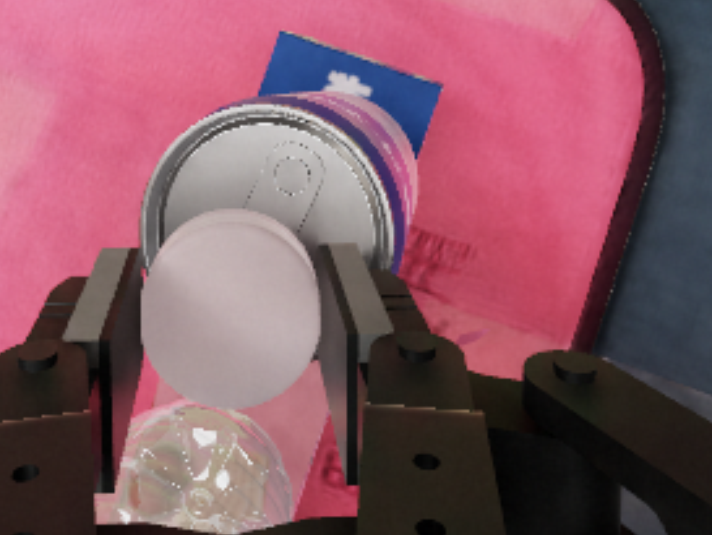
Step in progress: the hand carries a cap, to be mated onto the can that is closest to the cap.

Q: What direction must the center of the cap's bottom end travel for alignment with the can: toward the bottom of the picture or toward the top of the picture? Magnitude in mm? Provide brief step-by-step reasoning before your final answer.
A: Leading end at [232, 294], can at [264, 232]
Gap along the axis ≈ 6.7 mm
Pushed straight on, it lands at [240, 286]
Its miss has a component of 54.4 px toward the bottom of the picture
Scale that way ≈ 5.13 px/mm
Offset = 54.4 / 5.13 = 10.6 mm
Answer: up, 10.6 mm
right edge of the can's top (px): [374, 237]
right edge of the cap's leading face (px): [317, 293]
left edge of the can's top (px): [160, 228]
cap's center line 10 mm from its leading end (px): [230, 309]
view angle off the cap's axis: 15 degrees
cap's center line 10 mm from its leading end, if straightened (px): [218, 307]
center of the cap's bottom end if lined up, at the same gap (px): [256, 238]
